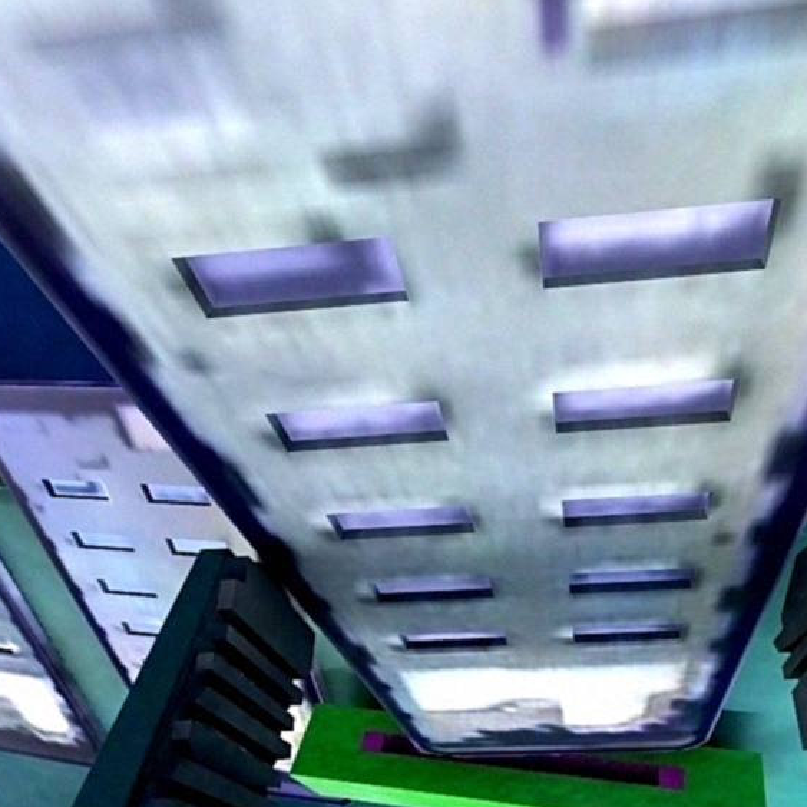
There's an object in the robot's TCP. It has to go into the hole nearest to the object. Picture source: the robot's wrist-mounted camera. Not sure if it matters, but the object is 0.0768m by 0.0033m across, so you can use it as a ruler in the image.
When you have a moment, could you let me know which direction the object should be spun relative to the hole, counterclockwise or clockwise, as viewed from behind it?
Clockwise

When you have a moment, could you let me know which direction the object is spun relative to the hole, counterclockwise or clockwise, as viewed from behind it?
Counterclockwise

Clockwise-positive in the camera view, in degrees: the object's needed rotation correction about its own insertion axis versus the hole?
7.9°

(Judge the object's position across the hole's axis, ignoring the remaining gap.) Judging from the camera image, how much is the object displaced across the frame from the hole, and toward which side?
12.8 mm toward the right

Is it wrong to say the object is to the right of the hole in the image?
No
